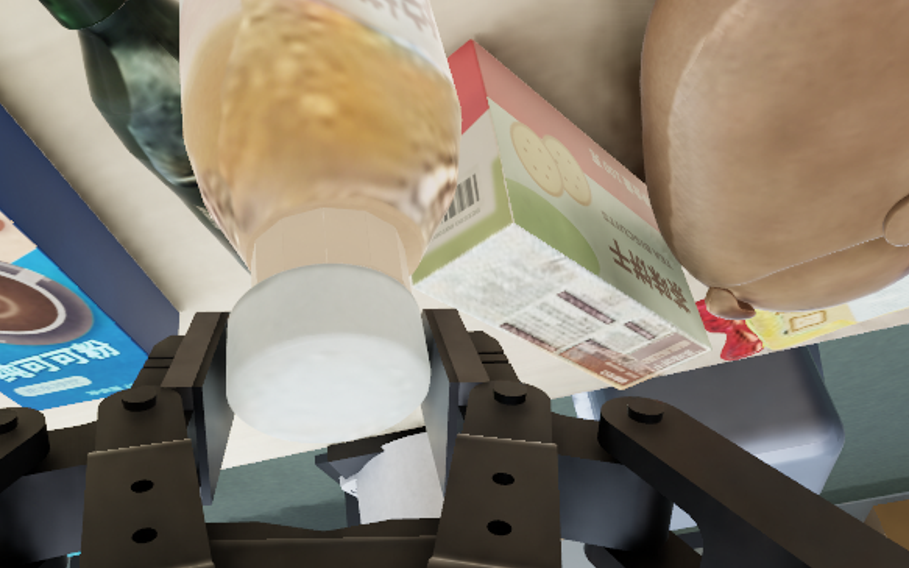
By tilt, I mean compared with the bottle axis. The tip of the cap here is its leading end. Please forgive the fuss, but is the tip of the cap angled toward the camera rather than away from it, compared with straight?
No
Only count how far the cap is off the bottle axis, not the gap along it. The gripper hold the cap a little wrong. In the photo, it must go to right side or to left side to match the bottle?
Right side
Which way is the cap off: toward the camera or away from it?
Toward the camera, 2.1 mm.
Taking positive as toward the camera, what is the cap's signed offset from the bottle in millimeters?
+2.1 mm
